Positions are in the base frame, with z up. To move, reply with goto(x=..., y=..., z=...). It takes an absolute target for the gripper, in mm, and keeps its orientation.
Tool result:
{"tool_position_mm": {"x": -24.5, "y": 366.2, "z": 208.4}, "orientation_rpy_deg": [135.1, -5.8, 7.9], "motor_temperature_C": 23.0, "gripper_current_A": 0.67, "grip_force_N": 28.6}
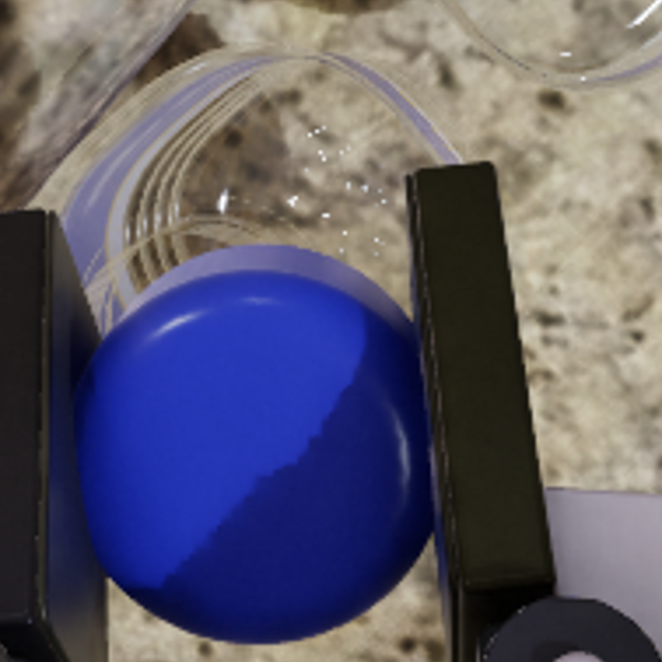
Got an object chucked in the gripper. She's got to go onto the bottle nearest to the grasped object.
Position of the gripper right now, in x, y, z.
{"x": -24.5, "y": 366.2, "z": 208.4}
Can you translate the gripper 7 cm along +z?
goto(x=-24.5, y=366.2, z=278.4)
